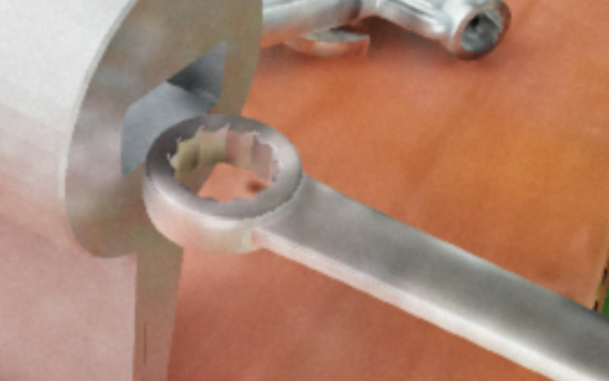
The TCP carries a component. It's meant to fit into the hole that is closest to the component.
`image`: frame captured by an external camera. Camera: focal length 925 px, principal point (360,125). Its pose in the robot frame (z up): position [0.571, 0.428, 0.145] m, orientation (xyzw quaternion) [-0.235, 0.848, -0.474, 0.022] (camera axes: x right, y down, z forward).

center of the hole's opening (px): (176,105)
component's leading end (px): (157,150)
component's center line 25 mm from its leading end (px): (329,230)
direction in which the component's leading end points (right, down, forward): [-0.89, -0.38, 0.25]
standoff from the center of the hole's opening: 2.1 mm
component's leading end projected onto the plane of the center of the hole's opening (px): (144,144)
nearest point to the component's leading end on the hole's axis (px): (190,111)
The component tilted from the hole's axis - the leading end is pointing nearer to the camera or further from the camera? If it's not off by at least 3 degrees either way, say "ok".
ok
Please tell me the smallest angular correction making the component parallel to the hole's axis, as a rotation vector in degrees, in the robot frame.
[0, 1, 0]
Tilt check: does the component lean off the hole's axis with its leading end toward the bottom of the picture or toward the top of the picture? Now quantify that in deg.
0.2 degrees up
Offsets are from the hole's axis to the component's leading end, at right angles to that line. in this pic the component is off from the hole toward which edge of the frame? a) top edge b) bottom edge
b
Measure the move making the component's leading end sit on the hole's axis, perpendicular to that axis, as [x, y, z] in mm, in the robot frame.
[0.0, -6.9, 2.5]
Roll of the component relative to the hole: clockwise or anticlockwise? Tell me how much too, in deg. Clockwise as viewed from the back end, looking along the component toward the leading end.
5.5 degrees anticlockwise
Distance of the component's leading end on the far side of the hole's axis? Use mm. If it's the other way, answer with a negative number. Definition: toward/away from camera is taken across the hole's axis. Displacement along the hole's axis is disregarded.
-3.7
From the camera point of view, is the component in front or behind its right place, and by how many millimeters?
In front, 3.7 mm
